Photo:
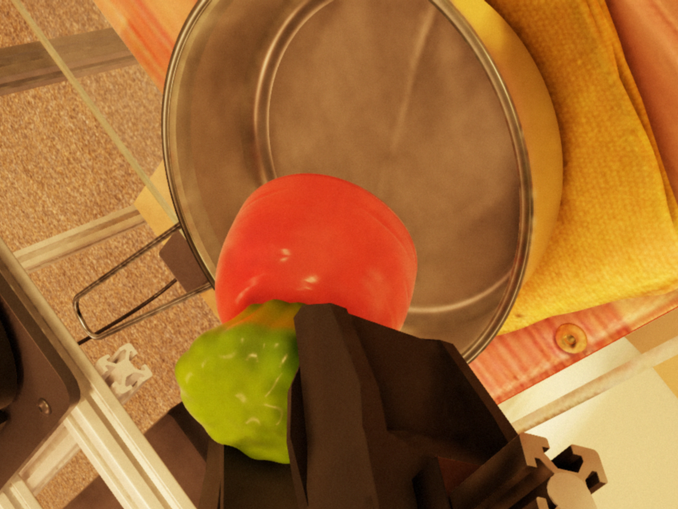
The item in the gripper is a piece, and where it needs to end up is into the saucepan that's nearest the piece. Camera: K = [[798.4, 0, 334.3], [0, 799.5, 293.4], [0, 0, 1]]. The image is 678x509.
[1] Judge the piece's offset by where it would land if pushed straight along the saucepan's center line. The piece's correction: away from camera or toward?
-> Away from the camera.
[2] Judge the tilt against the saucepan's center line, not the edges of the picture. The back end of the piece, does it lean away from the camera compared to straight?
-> No
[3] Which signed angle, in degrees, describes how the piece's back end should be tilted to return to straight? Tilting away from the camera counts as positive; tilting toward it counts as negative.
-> +11°
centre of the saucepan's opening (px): [323, 191]
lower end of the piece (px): [326, 249]
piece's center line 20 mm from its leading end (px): [302, 317]
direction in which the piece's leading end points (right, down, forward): [0.21, -0.66, 0.72]
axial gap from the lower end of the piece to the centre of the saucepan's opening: 11.0 mm
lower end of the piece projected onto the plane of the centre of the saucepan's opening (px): [357, 231]
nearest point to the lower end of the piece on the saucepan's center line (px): [291, 207]
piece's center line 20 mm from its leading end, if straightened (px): [260, 287]
